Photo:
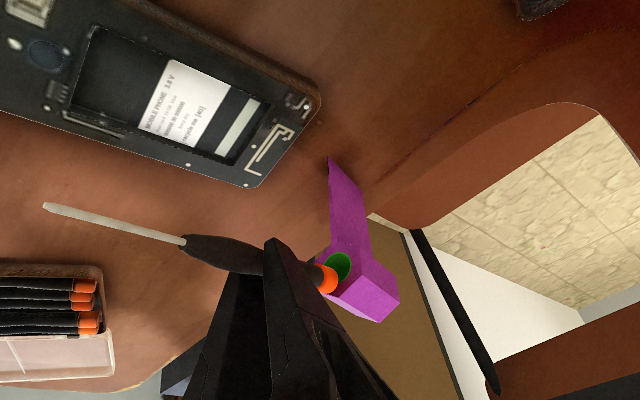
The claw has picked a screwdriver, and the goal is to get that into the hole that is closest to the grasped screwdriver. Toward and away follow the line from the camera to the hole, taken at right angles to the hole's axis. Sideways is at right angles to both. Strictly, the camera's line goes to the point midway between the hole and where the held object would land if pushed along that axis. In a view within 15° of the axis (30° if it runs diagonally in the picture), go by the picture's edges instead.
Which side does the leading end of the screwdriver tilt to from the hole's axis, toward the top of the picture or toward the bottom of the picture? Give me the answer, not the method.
up
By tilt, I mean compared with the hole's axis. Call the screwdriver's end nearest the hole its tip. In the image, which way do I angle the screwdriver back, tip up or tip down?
Tip down
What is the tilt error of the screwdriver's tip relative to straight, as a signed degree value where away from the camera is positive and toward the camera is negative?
+12°
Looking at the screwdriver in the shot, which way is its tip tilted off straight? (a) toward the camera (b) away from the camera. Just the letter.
b
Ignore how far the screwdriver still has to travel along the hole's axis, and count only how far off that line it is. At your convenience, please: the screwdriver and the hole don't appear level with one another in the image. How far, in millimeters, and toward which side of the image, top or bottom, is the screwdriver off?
Toward the bottom, 7 mm
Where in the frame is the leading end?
(327, 280)
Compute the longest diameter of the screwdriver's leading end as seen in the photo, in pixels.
27 px
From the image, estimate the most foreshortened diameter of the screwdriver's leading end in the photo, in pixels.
23 px
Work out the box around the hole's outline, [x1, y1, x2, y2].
[323, 253, 350, 283]
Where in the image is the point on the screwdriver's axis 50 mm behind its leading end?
(259, 262)
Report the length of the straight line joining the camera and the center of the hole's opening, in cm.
19.3 cm
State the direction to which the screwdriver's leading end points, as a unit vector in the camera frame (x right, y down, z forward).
[0.48, 0.28, 0.83]
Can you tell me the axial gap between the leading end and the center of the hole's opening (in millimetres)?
3 mm
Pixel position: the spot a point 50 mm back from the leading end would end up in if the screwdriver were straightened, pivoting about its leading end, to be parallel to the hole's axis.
(253, 232)
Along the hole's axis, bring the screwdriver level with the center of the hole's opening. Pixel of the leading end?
(331, 283)
